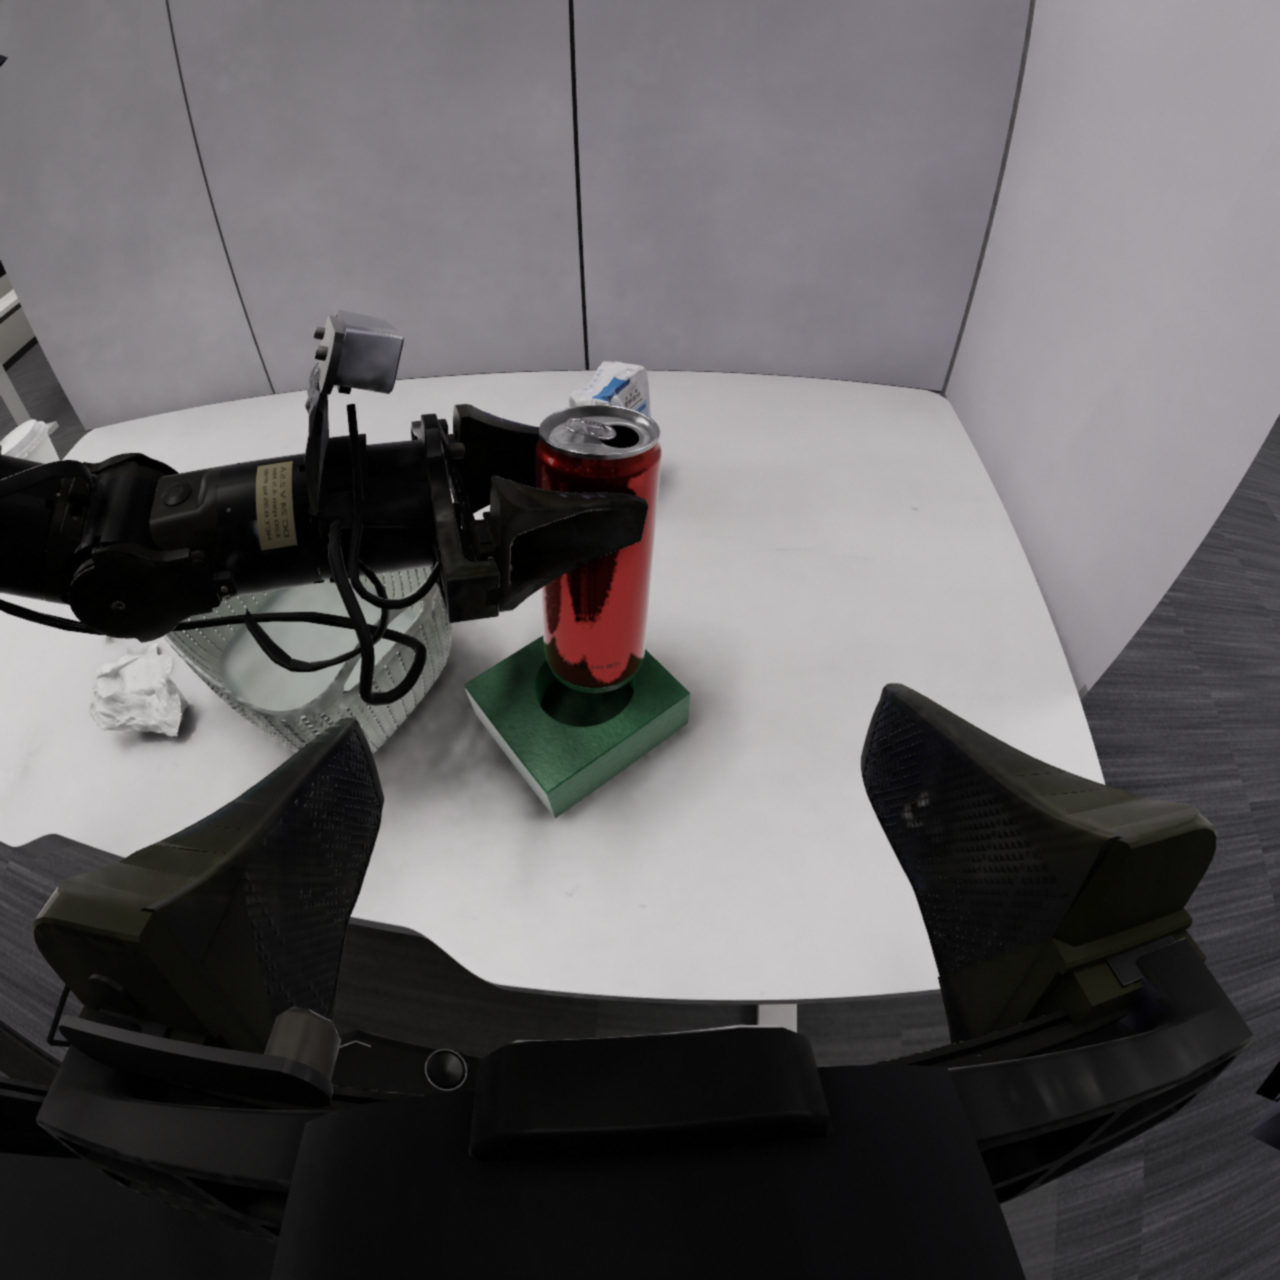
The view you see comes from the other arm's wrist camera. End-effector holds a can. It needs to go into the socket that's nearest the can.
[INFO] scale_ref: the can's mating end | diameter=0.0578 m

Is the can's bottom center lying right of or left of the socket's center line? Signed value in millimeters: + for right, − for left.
7.5
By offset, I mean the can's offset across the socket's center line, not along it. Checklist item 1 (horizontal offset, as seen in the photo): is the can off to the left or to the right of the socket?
Right
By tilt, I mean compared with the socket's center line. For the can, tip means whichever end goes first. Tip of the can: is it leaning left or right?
Left.
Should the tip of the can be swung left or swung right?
It should be swung right.
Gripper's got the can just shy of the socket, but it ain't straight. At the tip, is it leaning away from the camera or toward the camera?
Toward
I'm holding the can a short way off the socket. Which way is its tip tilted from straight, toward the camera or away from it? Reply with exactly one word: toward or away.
toward
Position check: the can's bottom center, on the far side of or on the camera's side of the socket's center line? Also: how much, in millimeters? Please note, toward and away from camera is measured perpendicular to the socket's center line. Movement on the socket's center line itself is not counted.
10.6 mm to the far side
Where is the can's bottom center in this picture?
(594, 660)
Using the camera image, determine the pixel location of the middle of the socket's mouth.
(584, 682)
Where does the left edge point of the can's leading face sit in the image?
(549, 663)
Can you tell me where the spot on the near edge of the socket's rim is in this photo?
(591, 726)
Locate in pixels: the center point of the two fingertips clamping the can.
(618, 485)
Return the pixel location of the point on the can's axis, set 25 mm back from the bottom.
(594, 629)
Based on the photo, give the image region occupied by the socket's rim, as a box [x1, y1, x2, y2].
[534, 642, 634, 726]
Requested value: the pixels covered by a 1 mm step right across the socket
1.7
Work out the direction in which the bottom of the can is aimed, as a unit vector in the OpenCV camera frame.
[-0.06, 0.73, 0.68]
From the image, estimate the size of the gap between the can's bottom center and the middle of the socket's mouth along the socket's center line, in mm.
5.9
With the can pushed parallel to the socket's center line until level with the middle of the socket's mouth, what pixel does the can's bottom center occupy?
(595, 666)
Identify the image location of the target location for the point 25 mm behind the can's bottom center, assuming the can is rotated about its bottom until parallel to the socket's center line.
(590, 634)
